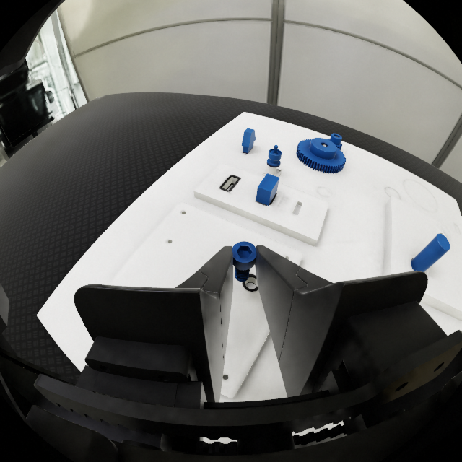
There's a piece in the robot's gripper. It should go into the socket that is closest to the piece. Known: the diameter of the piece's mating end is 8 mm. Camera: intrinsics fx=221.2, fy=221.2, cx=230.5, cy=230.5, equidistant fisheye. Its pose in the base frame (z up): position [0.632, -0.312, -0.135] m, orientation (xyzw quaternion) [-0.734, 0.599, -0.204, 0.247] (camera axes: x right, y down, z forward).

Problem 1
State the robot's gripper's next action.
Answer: Move the piece 6.7 mm right and 3.6 mm farther from the camera. Then guide it straight in.
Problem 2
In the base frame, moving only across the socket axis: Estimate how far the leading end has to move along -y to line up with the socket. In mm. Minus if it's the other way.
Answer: +6.6
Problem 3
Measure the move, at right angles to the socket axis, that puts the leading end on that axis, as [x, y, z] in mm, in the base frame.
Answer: [3.7, -6.6, 0.0]
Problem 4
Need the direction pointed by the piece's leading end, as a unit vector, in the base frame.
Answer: [0.01, 0.00, -1.00]
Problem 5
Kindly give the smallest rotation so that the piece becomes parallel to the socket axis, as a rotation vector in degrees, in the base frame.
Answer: [0, 0, 0]
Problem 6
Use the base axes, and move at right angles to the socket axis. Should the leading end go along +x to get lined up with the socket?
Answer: Yes
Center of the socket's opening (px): x=251, y=282
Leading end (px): x=241, y=276
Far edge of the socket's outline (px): x=252, y=276
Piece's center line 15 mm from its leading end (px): x=243, y=264
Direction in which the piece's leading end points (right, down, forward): [0.00, 0.60, 0.80]
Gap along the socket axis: 15.0 mm
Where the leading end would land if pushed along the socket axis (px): x=240, y=286
